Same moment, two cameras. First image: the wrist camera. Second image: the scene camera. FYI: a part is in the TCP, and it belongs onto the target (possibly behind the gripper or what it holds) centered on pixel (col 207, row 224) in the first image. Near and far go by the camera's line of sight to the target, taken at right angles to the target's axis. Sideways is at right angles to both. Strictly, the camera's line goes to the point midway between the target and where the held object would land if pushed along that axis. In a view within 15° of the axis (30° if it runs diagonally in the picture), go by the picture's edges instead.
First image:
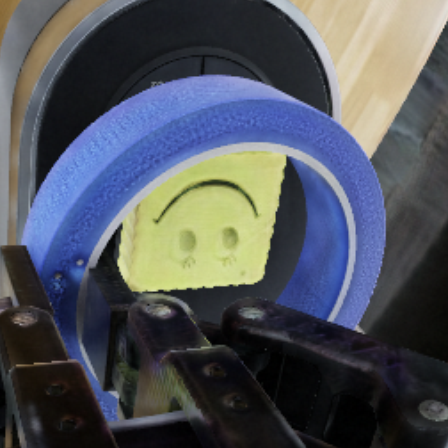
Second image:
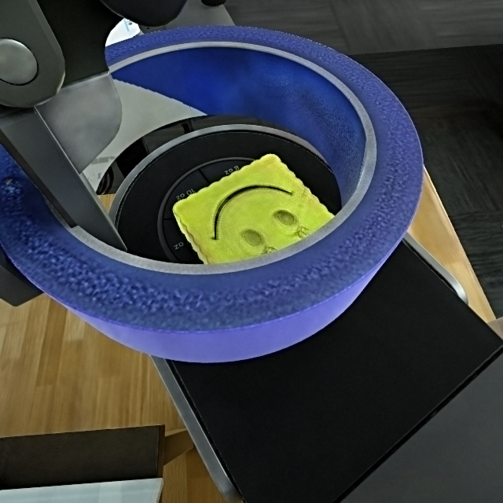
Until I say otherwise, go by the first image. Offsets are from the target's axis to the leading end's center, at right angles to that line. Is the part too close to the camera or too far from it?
Too close
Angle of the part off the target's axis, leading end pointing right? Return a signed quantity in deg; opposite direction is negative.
-3.9
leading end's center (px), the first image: (193, 251)
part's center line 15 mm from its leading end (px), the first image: (213, 276)
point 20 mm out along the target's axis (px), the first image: (229, 255)
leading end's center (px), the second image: (218, 192)
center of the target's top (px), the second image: (257, 218)
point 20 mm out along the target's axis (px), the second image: (258, 185)
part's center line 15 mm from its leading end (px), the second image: (213, 156)
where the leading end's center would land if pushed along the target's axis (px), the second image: (224, 228)
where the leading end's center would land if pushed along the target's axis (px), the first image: (172, 216)
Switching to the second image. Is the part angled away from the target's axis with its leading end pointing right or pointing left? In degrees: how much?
1.2° left
